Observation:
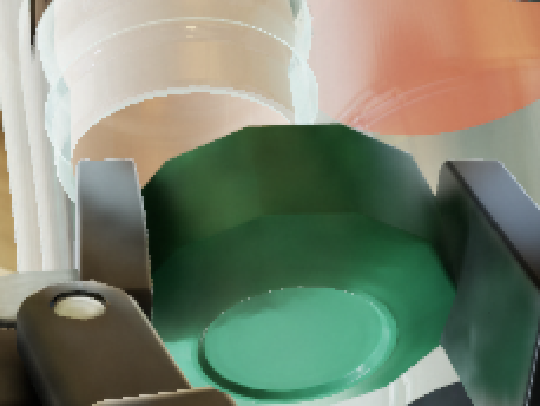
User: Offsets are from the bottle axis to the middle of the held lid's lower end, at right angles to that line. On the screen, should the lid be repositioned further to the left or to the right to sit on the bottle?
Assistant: It should be repositioned further to the left.
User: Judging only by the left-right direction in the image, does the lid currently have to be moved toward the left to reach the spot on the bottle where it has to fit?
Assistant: Yes
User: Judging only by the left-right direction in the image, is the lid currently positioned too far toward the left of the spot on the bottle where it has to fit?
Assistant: No
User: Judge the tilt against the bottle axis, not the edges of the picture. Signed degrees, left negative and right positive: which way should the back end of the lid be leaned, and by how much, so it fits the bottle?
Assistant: -2°
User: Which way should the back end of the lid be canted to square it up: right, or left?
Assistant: It should be canted left.
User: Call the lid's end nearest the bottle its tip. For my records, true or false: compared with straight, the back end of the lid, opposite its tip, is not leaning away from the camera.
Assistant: True
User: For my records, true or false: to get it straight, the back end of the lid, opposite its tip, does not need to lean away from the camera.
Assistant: False
